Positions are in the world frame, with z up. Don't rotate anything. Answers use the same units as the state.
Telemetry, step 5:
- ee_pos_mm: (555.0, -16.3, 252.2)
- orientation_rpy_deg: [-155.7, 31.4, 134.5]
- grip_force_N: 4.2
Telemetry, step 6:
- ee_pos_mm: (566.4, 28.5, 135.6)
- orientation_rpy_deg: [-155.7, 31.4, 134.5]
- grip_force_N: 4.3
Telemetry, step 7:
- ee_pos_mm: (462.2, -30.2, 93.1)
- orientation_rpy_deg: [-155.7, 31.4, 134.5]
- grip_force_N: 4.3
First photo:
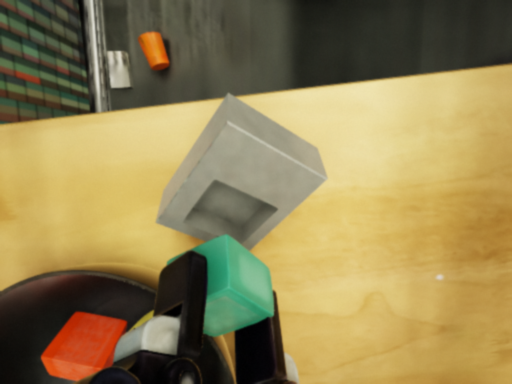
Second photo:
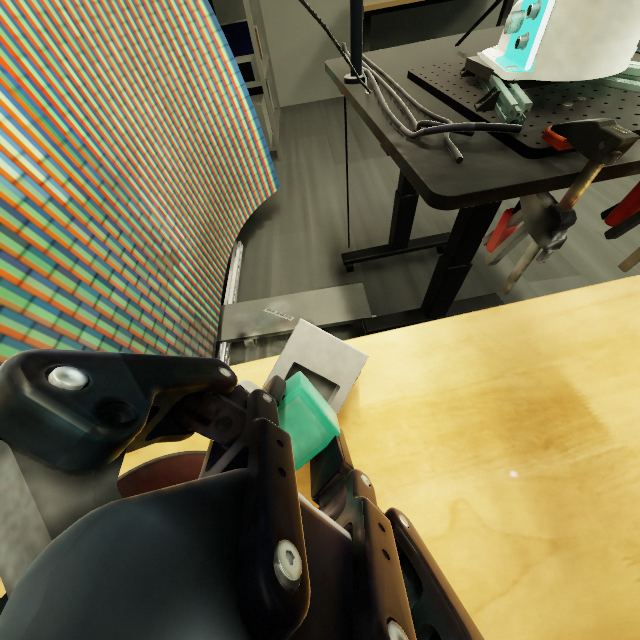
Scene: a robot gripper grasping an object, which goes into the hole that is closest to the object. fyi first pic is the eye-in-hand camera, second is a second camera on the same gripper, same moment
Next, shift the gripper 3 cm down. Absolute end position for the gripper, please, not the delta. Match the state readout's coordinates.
(462.2, -30.2, 63.1)
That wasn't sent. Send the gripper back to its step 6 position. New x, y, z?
(566.4, 28.5, 135.6)
